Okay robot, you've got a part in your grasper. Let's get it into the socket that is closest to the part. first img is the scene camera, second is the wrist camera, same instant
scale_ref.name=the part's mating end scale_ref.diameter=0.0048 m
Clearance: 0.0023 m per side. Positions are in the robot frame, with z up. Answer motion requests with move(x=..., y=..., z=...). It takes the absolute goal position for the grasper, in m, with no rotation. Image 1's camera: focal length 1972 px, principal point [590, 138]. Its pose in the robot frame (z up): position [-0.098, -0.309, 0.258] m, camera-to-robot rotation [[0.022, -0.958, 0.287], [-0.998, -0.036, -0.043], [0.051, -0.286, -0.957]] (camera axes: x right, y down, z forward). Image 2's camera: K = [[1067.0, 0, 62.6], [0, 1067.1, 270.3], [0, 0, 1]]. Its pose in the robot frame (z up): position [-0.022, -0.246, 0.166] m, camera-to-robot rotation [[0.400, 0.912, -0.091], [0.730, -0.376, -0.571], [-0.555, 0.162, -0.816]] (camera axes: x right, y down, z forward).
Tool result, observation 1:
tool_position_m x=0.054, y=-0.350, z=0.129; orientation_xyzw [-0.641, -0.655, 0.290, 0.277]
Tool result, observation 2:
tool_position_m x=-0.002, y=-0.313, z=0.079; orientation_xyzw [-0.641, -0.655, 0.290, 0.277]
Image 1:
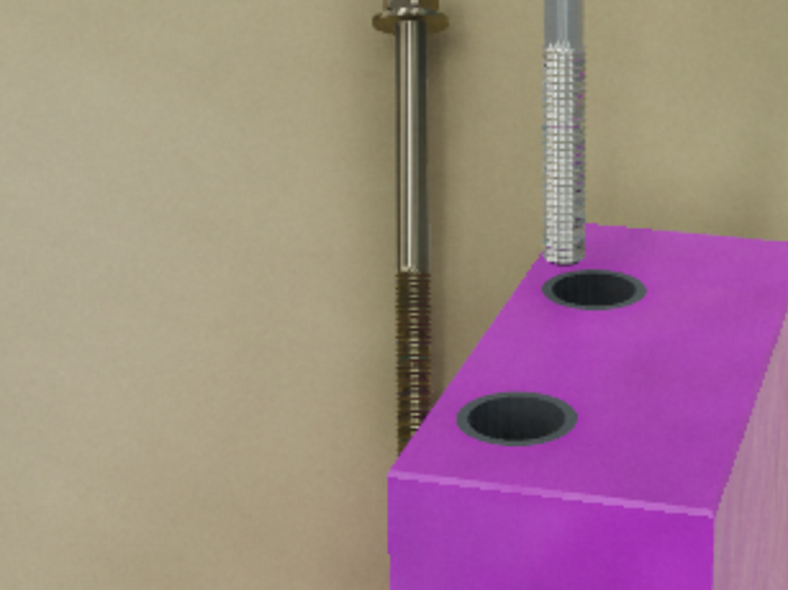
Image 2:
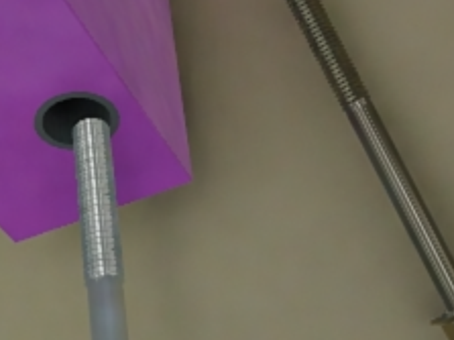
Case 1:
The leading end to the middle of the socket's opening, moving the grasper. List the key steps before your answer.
Now at x=-0.002, y=-0.313, z=0.079
Move by x=-0.002, y=-0.004, z=-0.003
x: -0.002 - 0.002 = -0.004
y: -0.313 - 0.004 = -0.317
z: 0.079 - 0.003 = 0.076
So: move(x=-0.004, y=-0.317, z=0.076)
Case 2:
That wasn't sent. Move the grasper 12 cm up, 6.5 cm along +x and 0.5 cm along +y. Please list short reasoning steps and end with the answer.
Now at x=-0.002, y=-0.313, z=0.079
Move by x=0.065, y=0.005, z=0.120
x: -0.002 + 0.065 = 0.063
y: -0.313 + 0.005 = -0.308
z: 0.079 + 0.120 = 0.199
So: move(x=0.063, y=-0.308, z=0.199)
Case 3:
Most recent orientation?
[-0.641, -0.655, 0.290, 0.277]
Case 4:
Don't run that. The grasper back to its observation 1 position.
move(x=0.054, y=-0.350, z=0.129)
